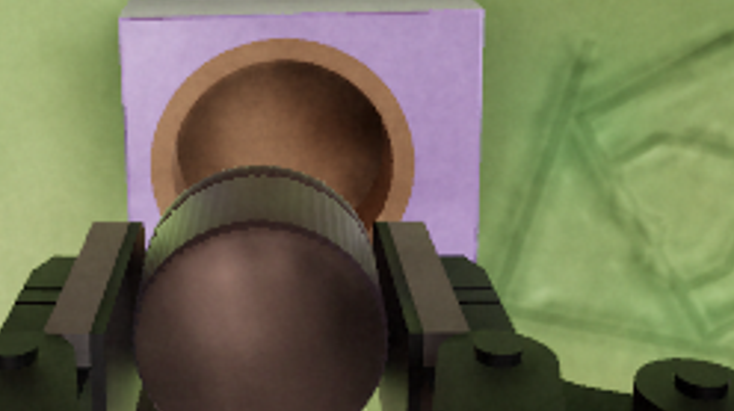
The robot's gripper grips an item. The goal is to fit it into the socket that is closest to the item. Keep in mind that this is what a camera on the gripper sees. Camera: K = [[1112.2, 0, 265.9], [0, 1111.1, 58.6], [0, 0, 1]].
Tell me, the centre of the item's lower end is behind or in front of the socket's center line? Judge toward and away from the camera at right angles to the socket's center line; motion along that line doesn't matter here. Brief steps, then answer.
Leading end at [260, 272], socket at [283, 167]
Gap along the axis ≈ 33.6 mm
Pushed straight in, it lands at [256, 191]
Its miss has a component of 21.5 px away from the viewer
Scale that way ≈ 5.53 px/mm
Offset = 21.5 / 5.53 = 3.9 mm
Final answer: Behind

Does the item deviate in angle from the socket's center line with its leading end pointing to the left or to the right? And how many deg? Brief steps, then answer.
Leading end at [260, 272]
20 mm back along its center line: [259, 337]
If it were straight, that would be at [262, 338]
The difference has a component of 2.7 px to the left
At about 8.0 px/mm, that's 2.7 / 8.0 = 0.3 mm
Its rear end leans asin(0.3 / 20) = 1° that way, so its leading end points to the right
Final answer: Right, 1°
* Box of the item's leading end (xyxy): [145, 163, 374, 376]
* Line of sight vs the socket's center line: 19°
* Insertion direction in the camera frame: [-0.02, -0.23, 0.97]
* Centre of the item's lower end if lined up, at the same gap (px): [291, 244]
